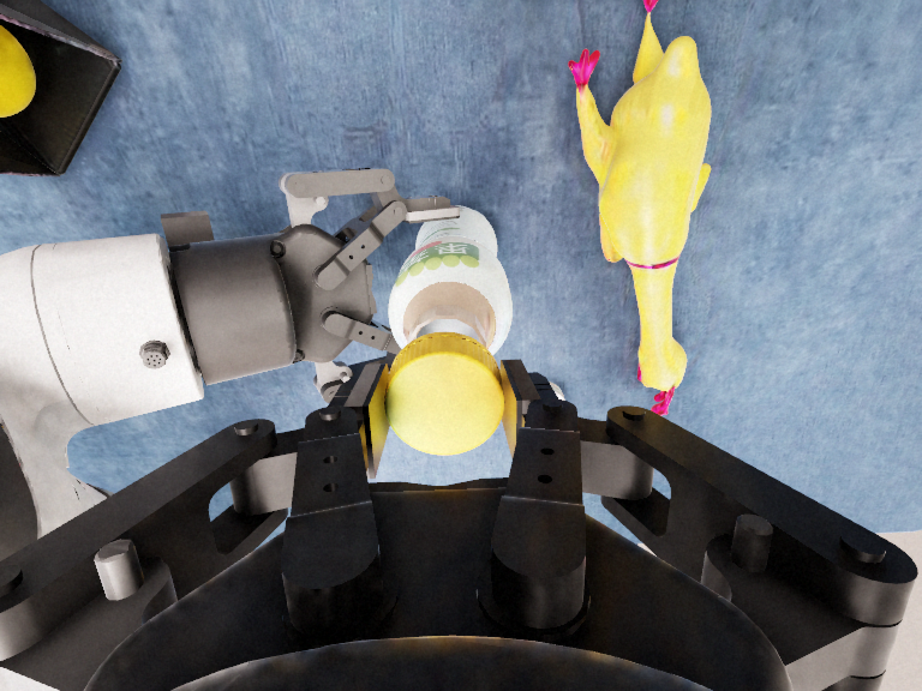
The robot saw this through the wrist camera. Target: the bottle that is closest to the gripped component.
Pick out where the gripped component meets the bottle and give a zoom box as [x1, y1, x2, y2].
[340, 240, 560, 460]
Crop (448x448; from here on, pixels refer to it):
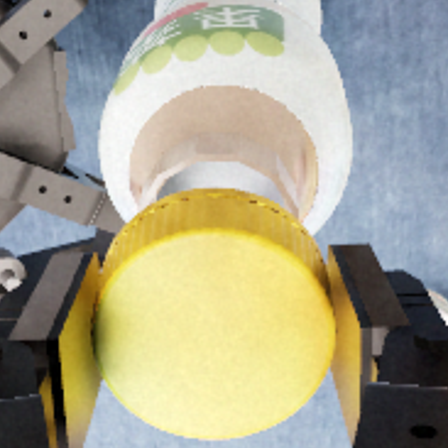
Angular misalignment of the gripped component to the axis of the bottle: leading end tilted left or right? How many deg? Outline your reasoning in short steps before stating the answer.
Leading end at [214, 291]
10 mm back along its center line: [214, 320]
If it were straight, that would be at [213, 320]
The difference has a component of 0.7 px right
At about 6.15 px/mm, that's 0.7 / 6.15 = 0.1 mm
Its rear end leans asin(0.1 / 10) = 1° that way, so its leading end points left
Answer: left, 1 degree
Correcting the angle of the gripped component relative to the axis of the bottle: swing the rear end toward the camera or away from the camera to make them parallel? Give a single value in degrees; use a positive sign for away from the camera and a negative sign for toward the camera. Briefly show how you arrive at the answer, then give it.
If it were straight, the gripped component would be seen about 29° from end-on
It's seen about 28° from end-on
Its rear end leans 29 - 28 = 1° toward the camera, so its leading end points away from the camera
Answer: +1
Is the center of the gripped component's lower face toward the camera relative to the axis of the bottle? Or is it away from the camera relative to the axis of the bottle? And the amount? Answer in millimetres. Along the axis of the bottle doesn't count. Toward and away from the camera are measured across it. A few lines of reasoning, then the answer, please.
Leading end at [214, 291], bottle at [218, 230]
Gap along the axis ≈ 31.7 mm
Pushed straight on, it lands at [218, 216]
Its miss has a component of 13.8 px toward the camera
Scale that way ≈ 4.46 px/mm
Offset = 13.8 / 4.46 = 3.1 mm
Answer: toward, 3.1 mm
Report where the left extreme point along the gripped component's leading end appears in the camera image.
[100, 287]
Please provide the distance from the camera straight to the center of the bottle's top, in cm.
19.2 cm
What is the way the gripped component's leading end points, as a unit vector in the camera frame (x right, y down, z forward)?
[-0.02, -0.40, 0.91]
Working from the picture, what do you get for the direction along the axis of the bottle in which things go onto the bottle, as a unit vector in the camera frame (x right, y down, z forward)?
[-0.01, -0.41, 0.91]
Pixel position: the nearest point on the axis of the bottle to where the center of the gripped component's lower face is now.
[215, 306]
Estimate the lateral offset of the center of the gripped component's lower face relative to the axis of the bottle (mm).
3.1 mm
